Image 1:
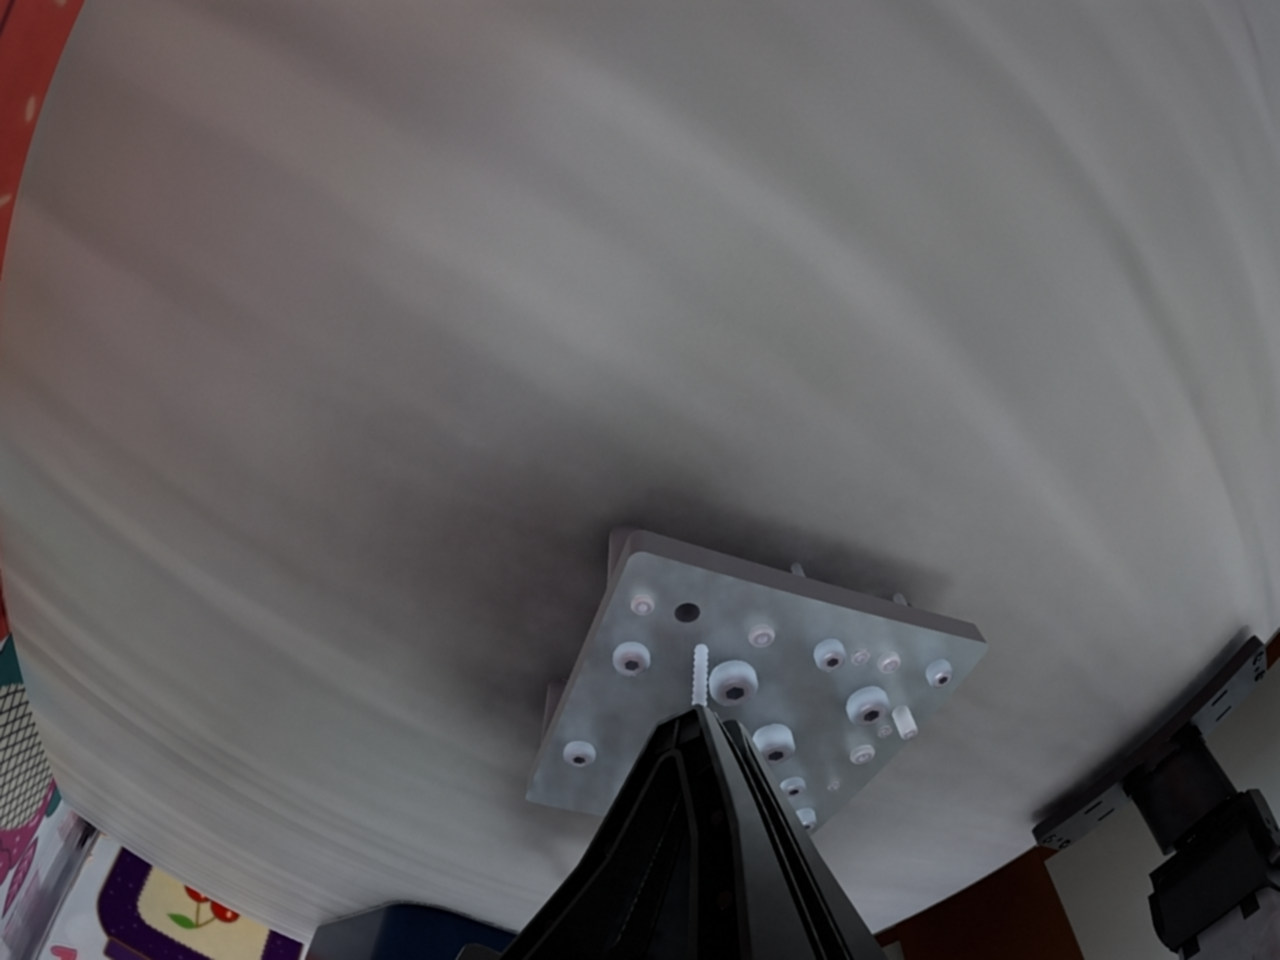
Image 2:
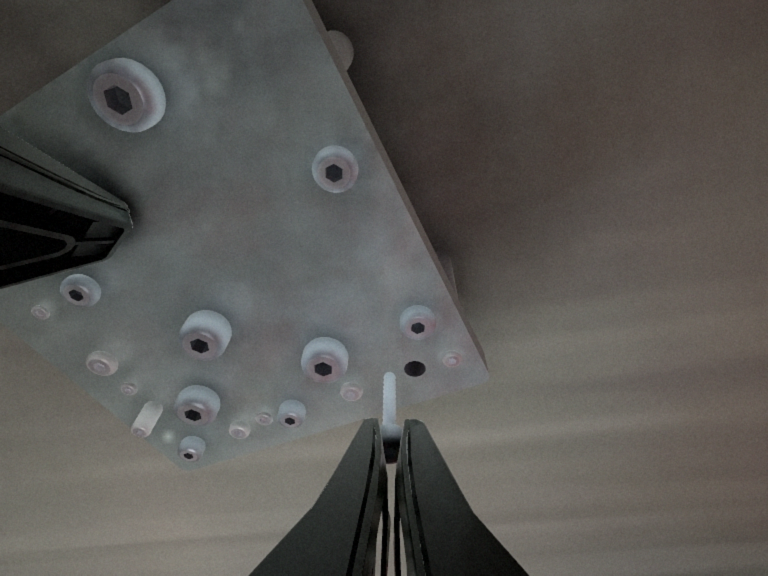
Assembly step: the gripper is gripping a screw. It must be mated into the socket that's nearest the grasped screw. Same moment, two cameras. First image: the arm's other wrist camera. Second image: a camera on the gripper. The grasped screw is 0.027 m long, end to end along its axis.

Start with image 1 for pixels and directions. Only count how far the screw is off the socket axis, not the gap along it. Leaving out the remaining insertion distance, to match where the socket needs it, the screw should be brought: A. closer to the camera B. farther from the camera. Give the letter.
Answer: A

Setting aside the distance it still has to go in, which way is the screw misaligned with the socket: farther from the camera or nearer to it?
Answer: Farther

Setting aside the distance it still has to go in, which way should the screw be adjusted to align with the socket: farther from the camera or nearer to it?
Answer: Nearer

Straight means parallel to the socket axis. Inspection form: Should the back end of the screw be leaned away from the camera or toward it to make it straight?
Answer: The back end should be leaned 4° toward the camera.

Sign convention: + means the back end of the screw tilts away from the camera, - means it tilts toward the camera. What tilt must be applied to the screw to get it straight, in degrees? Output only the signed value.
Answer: -4

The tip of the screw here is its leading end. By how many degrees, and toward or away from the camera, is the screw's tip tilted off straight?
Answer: 4 degrees, toward the camera.

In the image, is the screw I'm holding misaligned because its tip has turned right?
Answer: Yes

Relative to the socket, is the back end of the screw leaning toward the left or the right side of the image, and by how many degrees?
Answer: Toward the left side, 7 degrees

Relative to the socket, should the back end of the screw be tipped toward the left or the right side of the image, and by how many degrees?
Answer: Toward the right side, 7 degrees

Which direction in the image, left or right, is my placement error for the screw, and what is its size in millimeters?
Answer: Right, 2.2 mm
